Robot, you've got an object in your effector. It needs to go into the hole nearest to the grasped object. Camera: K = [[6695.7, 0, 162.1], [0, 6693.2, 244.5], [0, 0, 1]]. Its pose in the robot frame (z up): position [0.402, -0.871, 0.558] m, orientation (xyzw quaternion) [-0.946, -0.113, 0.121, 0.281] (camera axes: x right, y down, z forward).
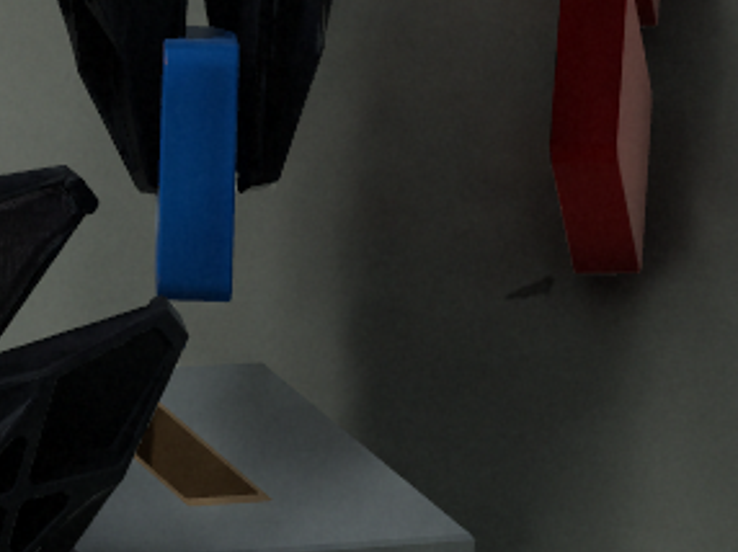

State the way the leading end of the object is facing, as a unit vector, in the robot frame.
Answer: [0.09, -0.77, -0.64]
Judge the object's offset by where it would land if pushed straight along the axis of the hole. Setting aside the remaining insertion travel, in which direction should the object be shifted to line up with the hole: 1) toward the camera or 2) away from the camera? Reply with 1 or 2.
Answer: 2
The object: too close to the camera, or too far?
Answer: Too close
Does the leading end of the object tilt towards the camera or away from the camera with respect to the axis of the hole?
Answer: towards
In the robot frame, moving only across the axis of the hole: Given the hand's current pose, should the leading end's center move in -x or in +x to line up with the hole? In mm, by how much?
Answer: 1 mm -x
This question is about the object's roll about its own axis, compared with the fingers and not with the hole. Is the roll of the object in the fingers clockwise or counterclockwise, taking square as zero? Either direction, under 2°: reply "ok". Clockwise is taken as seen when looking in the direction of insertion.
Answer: clockwise
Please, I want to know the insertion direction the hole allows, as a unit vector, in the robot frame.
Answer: [-0.03, -0.64, -0.77]
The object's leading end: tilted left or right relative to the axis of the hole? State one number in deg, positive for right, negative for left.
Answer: 3.5
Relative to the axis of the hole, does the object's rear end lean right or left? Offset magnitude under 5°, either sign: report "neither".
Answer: neither
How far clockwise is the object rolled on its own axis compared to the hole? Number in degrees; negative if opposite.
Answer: 23.2
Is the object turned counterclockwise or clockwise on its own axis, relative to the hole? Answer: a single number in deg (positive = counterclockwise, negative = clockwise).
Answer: -23.2
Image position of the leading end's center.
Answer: [192, 288]
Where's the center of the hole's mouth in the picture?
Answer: [171, 451]
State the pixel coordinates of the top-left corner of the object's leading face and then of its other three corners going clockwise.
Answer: [154, 274], [226, 276], [231, 304], [156, 302]
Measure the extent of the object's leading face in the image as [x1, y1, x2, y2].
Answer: [154, 274, 231, 304]
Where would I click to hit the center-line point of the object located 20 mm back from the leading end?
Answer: [196, 130]
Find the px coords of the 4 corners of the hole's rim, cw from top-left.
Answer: [85, 409], [157, 404], [259, 494], [186, 499]
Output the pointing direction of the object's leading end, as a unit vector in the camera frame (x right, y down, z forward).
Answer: [-0.03, 0.99, 0.11]
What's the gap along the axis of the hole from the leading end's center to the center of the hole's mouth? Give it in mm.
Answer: 23 mm
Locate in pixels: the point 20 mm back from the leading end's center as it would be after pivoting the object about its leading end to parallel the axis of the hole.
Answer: [206, 137]
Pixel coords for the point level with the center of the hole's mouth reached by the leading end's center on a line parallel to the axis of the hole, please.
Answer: [176, 457]
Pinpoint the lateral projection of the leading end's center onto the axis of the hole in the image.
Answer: [186, 283]
